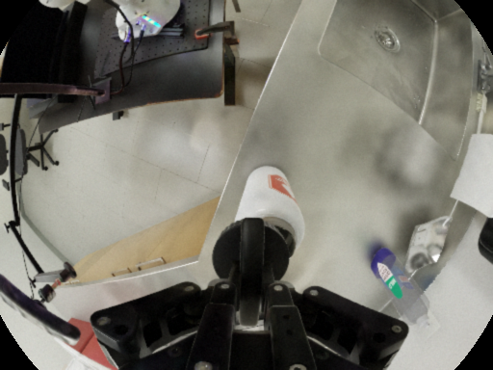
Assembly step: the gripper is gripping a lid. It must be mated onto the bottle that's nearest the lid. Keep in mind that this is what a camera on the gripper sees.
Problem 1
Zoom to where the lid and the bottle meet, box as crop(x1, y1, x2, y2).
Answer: crop(140, 130, 330, 320)
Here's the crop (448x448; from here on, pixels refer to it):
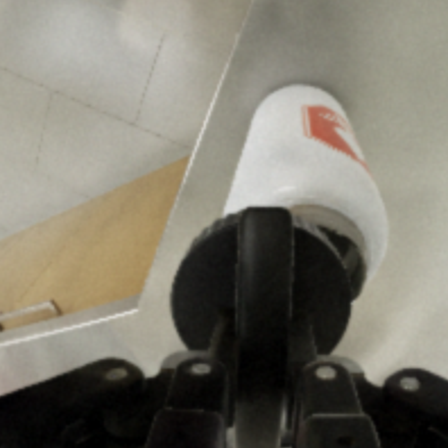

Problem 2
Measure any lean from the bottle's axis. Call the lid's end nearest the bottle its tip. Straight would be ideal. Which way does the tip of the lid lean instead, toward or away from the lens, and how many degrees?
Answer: Away from the lens, 15°

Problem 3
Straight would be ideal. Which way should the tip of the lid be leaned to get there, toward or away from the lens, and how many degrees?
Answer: Toward the lens, 15°

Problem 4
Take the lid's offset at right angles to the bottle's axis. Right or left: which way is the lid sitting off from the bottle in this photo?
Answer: left

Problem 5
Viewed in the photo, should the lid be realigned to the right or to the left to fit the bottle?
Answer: Right

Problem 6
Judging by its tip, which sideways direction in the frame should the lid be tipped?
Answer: Right

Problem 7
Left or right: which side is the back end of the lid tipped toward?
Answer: Right

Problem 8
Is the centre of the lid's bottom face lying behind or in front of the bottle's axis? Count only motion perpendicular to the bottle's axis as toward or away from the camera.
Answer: in front

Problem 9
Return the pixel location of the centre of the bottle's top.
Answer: (306, 277)

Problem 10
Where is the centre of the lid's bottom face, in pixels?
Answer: (261, 288)

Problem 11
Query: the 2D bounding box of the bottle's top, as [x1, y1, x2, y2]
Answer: [244, 223, 368, 324]

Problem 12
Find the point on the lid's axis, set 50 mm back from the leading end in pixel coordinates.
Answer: (262, 347)

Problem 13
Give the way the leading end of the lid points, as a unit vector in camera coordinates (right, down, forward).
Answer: [0.01, -0.03, 1.00]

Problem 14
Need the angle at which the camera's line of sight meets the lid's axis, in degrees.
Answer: 22°

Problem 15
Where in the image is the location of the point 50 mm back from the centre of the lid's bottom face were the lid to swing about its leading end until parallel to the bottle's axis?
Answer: (250, 377)

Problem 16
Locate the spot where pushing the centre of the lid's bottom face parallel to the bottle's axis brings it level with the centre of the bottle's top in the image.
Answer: (264, 260)
